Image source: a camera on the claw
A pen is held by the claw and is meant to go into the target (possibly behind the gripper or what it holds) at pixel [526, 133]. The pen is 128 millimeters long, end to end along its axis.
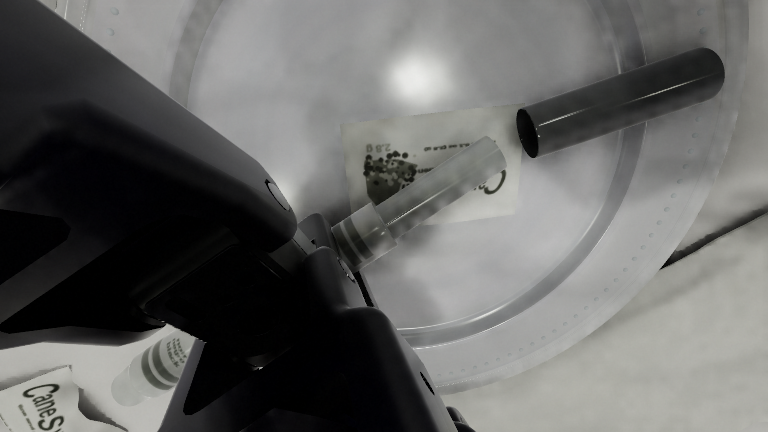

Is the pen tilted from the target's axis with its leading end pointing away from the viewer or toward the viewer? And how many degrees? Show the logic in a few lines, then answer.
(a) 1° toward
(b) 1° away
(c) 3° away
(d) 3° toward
If it were straight, the pen would be seen about 77° from end-on
It's seen about 74° from end-on
Its back end leans 77 - 74 = 3° toward the viewer, so its leading end points away from the viewer
=> c

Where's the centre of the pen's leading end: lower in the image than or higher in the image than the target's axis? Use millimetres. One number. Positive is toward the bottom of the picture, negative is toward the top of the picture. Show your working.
Leading end at (494, 152), target at (526, 133)
Gap along the axis ≈ 10.0 mm
Pushed straight in, it lands at (530, 140)
Its miss has a component of 7.4 px toward the bottom of the picture
Scale that way ≈ 3.67 px/mm
Offset = 7.4 / 3.67 = 2.0 mm
=> 2.0

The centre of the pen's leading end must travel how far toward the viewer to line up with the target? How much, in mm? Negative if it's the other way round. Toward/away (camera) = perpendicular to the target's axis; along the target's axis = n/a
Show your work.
Leading end at (494, 152), target at (526, 133)
Gap along the axis ≈ 10.0 mm
Pushed straight in, it lands at (530, 140)
Its miss has a component of 1.8 px toward the viewer
Scale that way ≈ 1.26 px/mm
Offset = 1.8 / 1.26 = 1.4 mm
=> -1.4

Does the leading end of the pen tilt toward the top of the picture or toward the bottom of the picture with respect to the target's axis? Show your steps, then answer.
Leading end at (494, 152)
50 mm back along its center line: (343, 249)
If it were straight, that would be at (326, 208)
The difference has a component of 43.2 px toward the bottom of the picture
At about 3.46 px/mm, that's 43.2 / 3.46 = 12.5 mm
Its back end leans asin(12.5 / 50) = 14° that way, so its leading end points toward the top of the picture
=> up
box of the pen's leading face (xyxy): [483, 135, 506, 168]
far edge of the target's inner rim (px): (519, 136)
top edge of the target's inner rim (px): (519, 109)
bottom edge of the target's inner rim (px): (534, 158)
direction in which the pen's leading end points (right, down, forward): [0.84, -0.54, -0.07]
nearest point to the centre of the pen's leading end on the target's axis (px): (491, 145)
